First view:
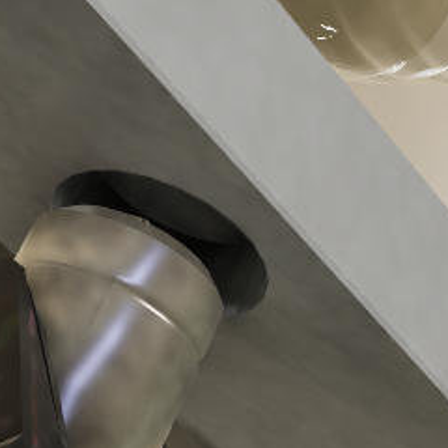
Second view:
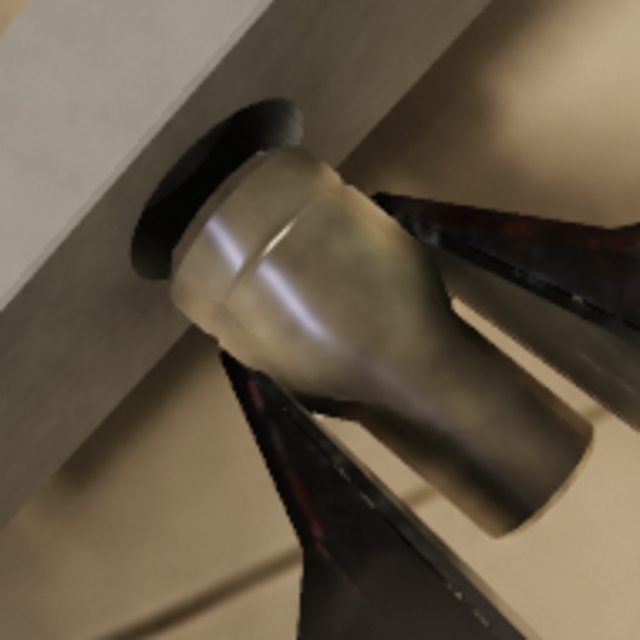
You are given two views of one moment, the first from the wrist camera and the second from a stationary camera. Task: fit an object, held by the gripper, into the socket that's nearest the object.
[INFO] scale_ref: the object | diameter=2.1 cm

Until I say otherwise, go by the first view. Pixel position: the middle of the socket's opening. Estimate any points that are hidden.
[155, 247]
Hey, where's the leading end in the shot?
[134, 253]
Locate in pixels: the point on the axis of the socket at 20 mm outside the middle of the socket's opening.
[76, 412]
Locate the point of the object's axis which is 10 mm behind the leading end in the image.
[92, 337]
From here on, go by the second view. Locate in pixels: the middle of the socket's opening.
[220, 195]
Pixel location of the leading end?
[226, 217]
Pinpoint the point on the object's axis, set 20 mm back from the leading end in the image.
[372, 339]
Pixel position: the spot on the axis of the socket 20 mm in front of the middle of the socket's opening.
[356, 327]
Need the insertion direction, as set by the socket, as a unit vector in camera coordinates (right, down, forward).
[-0.68, -0.69, 0.24]
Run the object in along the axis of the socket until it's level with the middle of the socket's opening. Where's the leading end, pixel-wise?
[216, 206]
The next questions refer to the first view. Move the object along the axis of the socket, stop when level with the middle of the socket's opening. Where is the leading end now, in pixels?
[140, 241]
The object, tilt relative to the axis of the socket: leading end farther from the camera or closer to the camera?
closer
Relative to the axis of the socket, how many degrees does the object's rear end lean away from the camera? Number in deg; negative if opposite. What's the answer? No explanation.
7
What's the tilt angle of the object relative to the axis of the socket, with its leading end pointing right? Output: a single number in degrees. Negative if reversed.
1
